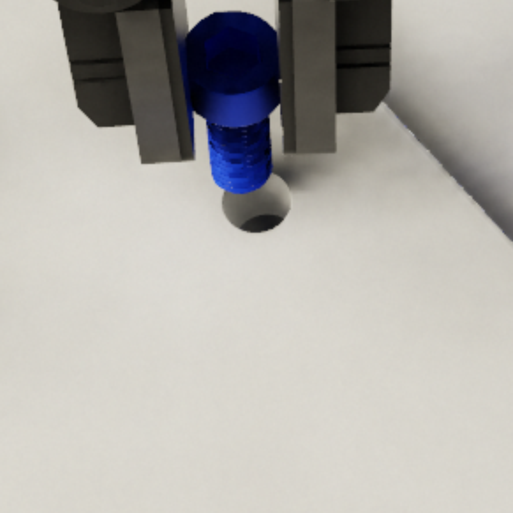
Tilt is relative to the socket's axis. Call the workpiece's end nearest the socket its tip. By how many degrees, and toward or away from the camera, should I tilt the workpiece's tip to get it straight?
4 degrees, away from the camera.
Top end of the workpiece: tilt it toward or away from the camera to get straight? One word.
toward
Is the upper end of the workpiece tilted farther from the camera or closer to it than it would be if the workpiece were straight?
farther
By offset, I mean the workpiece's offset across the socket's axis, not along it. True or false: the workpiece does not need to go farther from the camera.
True
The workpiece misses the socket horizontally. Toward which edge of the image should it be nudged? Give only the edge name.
right
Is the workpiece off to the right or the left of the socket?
It's off to the left.
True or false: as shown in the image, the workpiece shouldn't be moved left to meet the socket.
True
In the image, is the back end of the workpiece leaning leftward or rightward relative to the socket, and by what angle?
Rightward, 4°
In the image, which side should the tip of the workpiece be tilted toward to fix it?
Right
